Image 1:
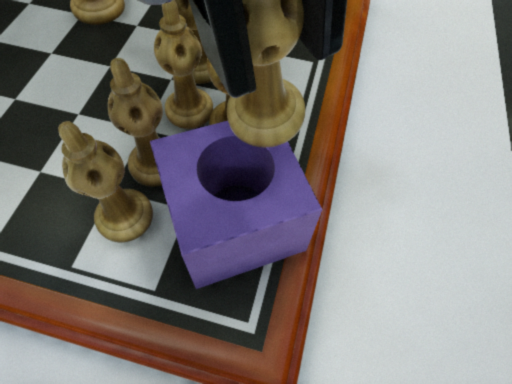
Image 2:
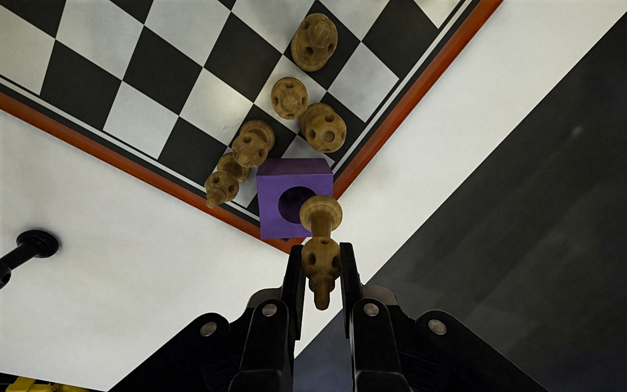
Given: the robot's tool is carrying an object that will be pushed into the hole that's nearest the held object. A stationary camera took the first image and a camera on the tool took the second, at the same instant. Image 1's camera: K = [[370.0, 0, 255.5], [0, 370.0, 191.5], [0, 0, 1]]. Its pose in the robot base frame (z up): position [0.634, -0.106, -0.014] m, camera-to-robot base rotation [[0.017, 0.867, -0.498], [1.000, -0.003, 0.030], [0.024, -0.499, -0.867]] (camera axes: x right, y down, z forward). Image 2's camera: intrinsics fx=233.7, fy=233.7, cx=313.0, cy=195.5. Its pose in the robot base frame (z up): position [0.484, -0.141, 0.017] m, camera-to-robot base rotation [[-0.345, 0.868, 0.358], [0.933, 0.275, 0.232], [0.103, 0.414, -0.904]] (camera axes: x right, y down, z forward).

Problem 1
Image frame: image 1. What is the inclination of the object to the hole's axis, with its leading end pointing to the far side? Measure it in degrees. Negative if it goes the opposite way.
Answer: 6.7
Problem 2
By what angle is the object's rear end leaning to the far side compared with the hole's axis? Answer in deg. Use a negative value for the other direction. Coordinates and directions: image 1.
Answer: -6.7
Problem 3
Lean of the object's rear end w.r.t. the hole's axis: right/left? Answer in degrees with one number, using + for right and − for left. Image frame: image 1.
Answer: -5.1
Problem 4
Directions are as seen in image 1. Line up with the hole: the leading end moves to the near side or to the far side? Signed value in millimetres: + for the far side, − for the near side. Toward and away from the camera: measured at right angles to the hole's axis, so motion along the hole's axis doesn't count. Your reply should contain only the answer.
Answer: -9
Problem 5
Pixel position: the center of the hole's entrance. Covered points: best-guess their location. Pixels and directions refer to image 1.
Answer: [235, 166]
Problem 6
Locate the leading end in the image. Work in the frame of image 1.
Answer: [266, 115]
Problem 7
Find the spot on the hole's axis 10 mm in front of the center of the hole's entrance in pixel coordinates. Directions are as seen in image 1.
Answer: [235, 151]
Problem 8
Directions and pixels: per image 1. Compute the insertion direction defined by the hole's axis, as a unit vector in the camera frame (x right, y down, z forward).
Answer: [-0.02, 0.50, 0.87]
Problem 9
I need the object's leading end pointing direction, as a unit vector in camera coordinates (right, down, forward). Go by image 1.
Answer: [0.07, 0.39, 0.92]
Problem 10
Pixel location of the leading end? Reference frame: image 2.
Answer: [321, 212]
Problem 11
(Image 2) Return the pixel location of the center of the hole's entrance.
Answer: [298, 205]
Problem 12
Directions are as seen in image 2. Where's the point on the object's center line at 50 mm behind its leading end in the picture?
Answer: [321, 271]
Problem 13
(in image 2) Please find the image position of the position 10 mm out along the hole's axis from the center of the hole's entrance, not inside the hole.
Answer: [299, 212]
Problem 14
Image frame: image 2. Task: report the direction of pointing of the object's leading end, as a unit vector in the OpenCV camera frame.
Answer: [0.02, -0.48, 0.87]
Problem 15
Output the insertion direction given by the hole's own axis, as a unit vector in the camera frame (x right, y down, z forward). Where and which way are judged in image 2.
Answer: [-0.10, -0.41, 0.90]
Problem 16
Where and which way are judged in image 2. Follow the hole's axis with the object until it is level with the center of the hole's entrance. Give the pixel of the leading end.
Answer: [317, 199]
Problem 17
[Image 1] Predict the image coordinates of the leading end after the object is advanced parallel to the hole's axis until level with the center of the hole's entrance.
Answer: [263, 148]
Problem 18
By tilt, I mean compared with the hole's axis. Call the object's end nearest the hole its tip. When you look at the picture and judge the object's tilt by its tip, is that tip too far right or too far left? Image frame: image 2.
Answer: The tip is too far right.
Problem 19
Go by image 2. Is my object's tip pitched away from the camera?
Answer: No.
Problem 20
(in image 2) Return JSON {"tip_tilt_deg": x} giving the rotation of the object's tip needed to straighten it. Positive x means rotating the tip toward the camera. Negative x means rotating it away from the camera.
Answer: {"tip_tilt_deg": -3.2}
